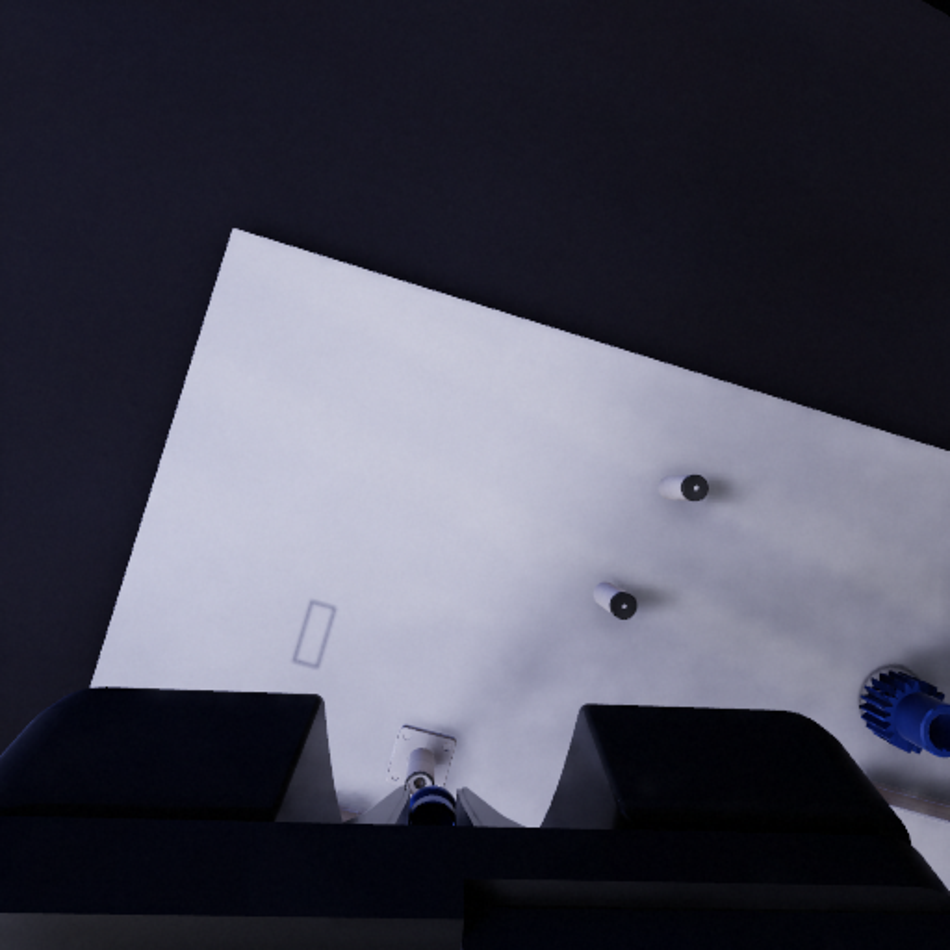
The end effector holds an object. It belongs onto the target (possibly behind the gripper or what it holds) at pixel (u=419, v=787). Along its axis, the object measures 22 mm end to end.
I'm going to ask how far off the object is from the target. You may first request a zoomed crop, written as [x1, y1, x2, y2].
[330, 720, 520, 910]
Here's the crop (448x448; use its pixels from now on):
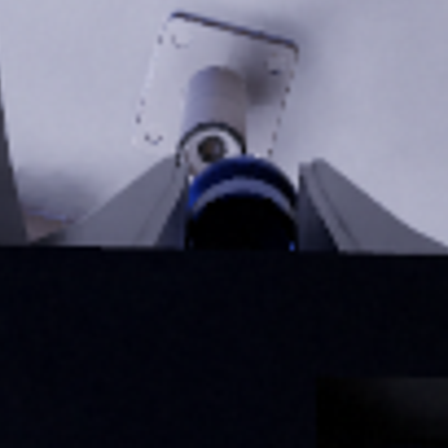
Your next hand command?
Tilt the object's tail end 16 degrees away from the viewer, pivoting on its leading end. Shift the object 4 mm to the left. Then guide it straight on.
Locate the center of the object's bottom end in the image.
(240, 225)
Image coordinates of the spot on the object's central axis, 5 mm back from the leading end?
(240, 237)
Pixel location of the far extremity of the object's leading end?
(238, 298)
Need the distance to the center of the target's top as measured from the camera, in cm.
18.5 cm
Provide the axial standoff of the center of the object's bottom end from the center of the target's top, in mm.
13 mm
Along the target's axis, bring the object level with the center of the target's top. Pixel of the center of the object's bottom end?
(241, 163)
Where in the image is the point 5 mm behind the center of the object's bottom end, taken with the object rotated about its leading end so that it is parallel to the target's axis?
(240, 252)
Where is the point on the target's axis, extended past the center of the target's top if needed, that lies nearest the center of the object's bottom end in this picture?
(207, 221)
